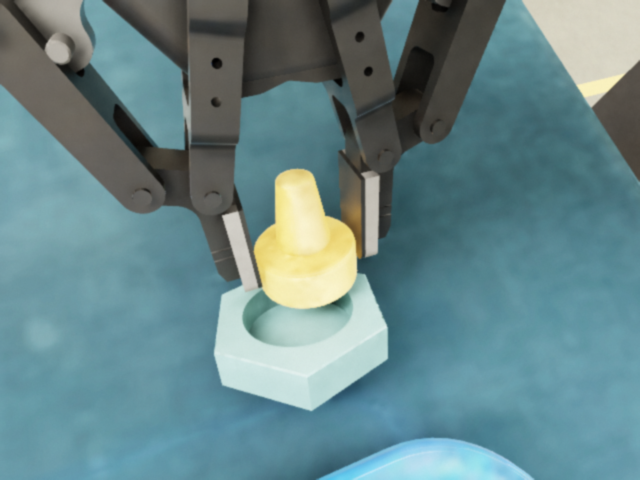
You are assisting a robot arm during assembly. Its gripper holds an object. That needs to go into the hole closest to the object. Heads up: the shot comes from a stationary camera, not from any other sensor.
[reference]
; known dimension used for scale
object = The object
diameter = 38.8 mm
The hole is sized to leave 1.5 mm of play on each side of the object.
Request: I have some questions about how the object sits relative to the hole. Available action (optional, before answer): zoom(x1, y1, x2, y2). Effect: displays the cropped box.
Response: zoom(170, 80, 470, 380)
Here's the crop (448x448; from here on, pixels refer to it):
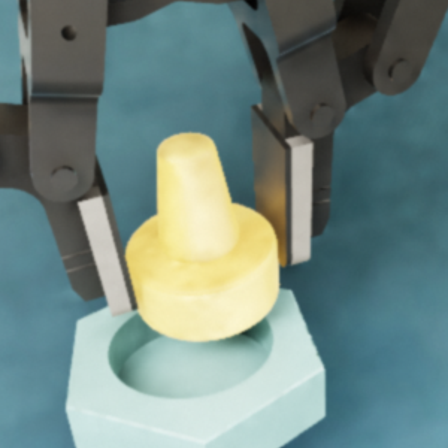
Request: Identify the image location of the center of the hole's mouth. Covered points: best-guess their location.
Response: (190, 341)
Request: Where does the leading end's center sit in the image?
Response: (207, 291)
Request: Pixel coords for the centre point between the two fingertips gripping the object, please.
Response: (200, 250)
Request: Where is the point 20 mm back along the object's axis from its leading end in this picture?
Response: (198, 232)
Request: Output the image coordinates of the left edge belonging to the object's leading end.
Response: (136, 302)
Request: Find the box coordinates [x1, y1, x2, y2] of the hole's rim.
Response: [108, 295, 273, 398]
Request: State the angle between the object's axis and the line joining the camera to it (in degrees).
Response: 48
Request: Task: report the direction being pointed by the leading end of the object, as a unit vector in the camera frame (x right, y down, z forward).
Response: [0.10, 0.79, 0.60]
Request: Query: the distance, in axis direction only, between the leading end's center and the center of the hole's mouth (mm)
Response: 5.3
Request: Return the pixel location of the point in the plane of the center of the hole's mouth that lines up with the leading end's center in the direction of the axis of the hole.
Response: (209, 307)
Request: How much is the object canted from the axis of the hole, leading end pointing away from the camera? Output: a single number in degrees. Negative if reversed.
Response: 9
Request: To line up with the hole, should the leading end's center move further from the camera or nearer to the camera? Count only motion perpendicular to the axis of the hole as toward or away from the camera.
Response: Nearer
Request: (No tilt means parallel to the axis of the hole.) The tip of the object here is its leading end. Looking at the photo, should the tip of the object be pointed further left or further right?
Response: It should be pointed further left.
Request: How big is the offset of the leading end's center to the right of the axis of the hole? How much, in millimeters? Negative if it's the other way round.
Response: 5.9
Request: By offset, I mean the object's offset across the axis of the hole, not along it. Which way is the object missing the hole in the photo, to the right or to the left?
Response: It's missing it to the right.
